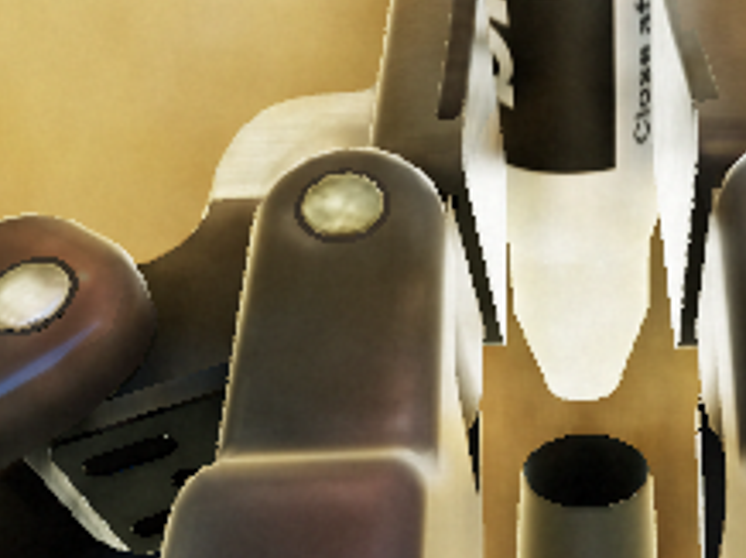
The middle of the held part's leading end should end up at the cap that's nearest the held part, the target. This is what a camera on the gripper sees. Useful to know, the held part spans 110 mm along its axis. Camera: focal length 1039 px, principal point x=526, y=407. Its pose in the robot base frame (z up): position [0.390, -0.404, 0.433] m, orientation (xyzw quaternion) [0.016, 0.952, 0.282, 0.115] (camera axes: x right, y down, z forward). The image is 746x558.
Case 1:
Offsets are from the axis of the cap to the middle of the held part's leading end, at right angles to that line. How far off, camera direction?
2.0 mm too far from the camera.
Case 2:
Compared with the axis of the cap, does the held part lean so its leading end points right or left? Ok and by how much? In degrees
1 deg right
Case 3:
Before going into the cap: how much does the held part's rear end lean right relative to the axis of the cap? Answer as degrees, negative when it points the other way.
-1
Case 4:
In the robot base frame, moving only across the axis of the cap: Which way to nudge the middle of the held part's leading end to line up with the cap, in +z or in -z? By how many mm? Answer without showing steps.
2.0 mm +z
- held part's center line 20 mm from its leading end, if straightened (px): x=581, y=215
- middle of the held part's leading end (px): x=582, y=380
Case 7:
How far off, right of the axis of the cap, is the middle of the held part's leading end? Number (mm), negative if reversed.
-0.3
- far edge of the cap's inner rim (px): x=585, y=436
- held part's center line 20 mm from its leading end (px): x=578, y=219
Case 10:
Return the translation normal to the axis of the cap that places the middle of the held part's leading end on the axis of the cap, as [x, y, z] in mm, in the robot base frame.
[-0.6, 0.0, 2.0]
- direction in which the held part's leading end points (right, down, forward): [0.06, 0.81, 0.58]
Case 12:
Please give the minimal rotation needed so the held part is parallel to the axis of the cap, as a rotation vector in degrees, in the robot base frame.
[3, 0, -1]
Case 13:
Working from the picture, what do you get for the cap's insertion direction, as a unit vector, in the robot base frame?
[0.06, 1.00, 0.01]
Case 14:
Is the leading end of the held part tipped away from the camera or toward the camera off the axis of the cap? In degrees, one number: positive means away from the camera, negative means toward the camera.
3
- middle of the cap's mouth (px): x=586, y=471
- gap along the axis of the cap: 11.4 mm
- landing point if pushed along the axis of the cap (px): x=583, y=461
